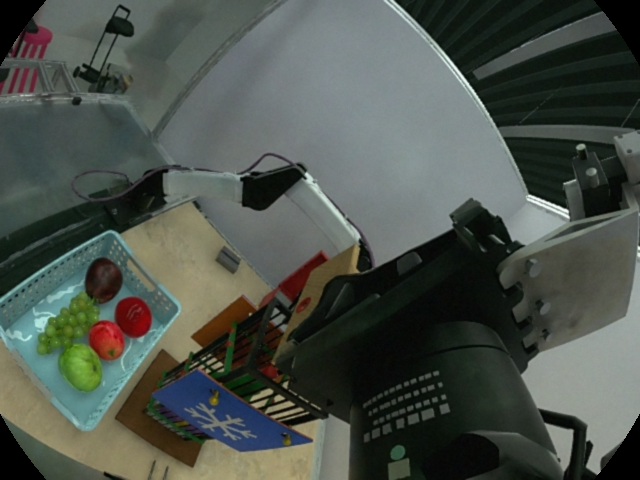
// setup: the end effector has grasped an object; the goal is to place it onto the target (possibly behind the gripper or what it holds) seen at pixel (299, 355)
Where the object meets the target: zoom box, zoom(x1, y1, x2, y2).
zoom(200, 240, 440, 480)
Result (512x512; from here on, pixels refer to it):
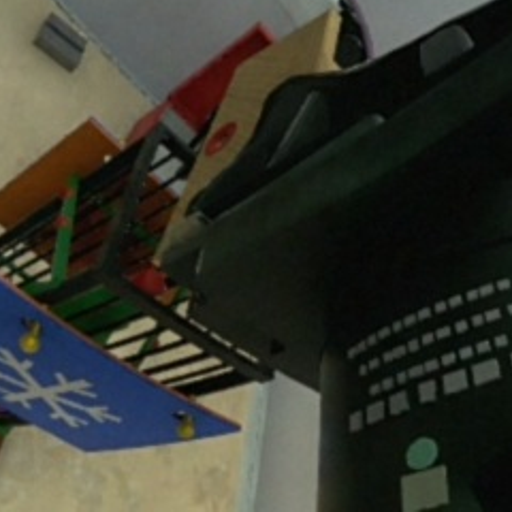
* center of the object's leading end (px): [290, 224]
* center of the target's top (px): [213, 247]
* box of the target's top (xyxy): [100, 118, 285, 381]
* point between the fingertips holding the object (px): [321, 89]
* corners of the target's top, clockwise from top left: [160, 118], [285, 229], [275, 381], [100, 269]
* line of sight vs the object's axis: 52 degrees
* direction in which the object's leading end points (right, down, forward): [-0.71, 0.50, 0.50]
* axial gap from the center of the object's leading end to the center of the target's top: 38 mm
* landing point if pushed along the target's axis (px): [226, 256]
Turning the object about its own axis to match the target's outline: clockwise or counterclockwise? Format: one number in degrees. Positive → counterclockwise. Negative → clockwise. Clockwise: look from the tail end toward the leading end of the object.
0
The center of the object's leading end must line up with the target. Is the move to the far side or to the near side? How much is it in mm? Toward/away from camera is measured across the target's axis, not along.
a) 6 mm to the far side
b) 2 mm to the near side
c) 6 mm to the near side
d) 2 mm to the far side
c
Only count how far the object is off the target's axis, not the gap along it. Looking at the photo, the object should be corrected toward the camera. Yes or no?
Yes
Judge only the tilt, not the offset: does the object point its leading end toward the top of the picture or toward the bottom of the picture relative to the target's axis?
up
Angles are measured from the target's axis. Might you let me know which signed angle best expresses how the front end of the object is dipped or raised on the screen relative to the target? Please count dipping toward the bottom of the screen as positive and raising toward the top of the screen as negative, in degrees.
-7°
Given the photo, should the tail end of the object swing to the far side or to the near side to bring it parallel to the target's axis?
far side
